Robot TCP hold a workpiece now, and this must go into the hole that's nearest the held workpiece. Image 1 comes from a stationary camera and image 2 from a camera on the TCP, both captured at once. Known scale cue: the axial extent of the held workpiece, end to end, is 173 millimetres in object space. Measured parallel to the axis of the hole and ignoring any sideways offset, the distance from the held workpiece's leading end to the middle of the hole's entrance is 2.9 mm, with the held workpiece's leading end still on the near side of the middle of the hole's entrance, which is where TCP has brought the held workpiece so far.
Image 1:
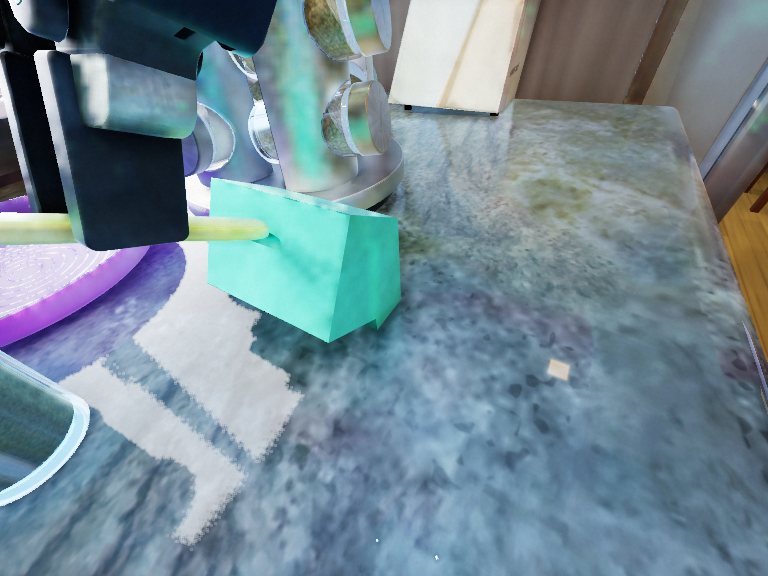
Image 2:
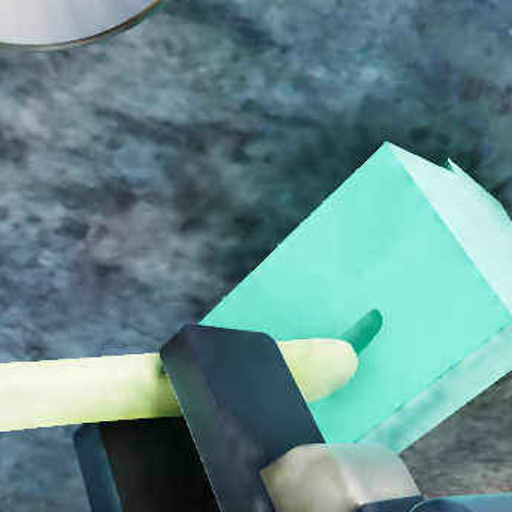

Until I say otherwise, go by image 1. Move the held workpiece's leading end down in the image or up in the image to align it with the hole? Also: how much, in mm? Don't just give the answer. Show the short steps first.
Leading end at [261, 226], hole at [261, 236]
Gap along the axis ≈ 2.9 mm
Pushed straight in, it lands at [266, 226]
Its miss has a component of 10.7 px up in the image
Scale that way ≈ 2.45 px/mm
Offset = 10.7 / 2.45 = 4.4 mm
Answer: down, 4.4 mm
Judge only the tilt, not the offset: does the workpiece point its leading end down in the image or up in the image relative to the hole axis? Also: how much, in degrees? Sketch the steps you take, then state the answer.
Leading end at [261, 226]
50 mm back along its center line: [112, 228]
If it were straight, that would be at [105, 224]
The difference has a component of 4.0 px down in the image
At about 3.96 px/mm, that's 4.0 / 3.96 = 1.0 mm
Its rear end leans asin(1.0 / 50) = 1° that way, so its leading end points up in the image
Answer: up, 1°
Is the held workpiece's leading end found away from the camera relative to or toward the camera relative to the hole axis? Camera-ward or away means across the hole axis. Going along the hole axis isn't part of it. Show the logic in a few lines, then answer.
Image 1: leading end at [261, 226], hole at [261, 236]
Image 2: leading end at [342, 374], hole at [346, 347]
Let g be the gap along the axis, d the offset away from image 1's camera, and s the offset downward in image 1
s ≈ -4.4 mm
In image 1 it looks -0.4 mm out along the axis: 0.76 g + 0.65 d + 0.01 s = -0.4
In image 2 it looks 1.0 mm out along the axis: 0.54 g - 0.55 d + 0.64 s = 1.0
Solving: g = 3.0 mm, d = -4.0 mm
Answer: toward
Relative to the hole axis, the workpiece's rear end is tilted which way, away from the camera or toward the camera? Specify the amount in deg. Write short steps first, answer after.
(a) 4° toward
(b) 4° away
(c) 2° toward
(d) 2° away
If it were straight, the workpiece would be seen about 50° from end-on
It's seen about 46° from end-on
Its rear end leans 50 - 46 = 4° toward the camera, so its leading end points away from the camera
Answer: a
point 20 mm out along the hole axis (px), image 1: [216, 238]
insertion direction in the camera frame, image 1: [0.47, -0.17, 0.87]
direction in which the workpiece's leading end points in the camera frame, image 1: [0.42, -0.19, 0.89]
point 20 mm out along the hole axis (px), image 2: [293, 347]
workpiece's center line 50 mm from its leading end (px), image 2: [166, 391]
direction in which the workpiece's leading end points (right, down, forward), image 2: [0.60, 0.08, 0.79]
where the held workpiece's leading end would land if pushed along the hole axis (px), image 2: [349, 373]
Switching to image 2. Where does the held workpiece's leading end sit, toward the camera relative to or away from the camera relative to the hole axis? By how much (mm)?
toward, 0.5 mm
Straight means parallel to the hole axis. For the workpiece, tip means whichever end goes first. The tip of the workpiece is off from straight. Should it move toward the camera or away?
away
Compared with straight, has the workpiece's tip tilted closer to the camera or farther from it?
Closer to the camera.
